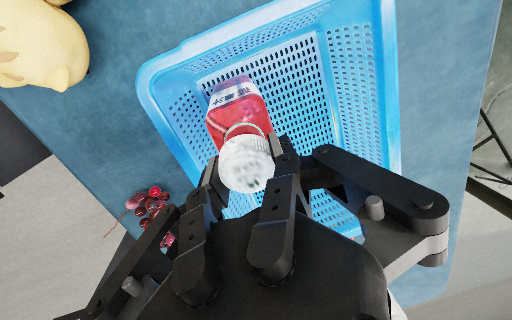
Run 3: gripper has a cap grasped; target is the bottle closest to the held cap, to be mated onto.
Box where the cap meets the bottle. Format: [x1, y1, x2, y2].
[180, 80, 290, 190]
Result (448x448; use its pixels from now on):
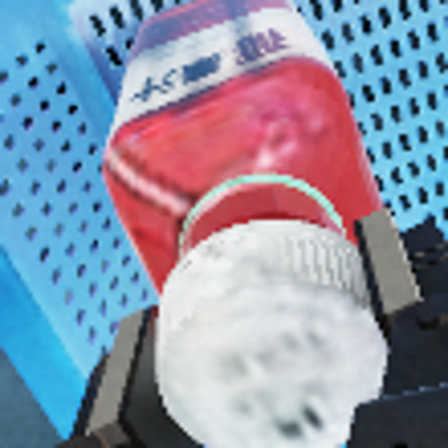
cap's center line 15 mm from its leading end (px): (279, 373)

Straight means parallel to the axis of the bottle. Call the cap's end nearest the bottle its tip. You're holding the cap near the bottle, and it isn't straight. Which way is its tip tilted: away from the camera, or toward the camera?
toward

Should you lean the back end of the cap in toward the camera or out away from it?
toward
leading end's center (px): (273, 318)

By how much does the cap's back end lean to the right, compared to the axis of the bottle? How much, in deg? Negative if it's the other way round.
-3
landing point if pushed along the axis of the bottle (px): (268, 285)
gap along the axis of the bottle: 13 mm
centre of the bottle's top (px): (270, 295)
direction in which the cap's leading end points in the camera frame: [-0.09, -0.61, 0.79]
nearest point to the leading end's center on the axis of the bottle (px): (276, 328)
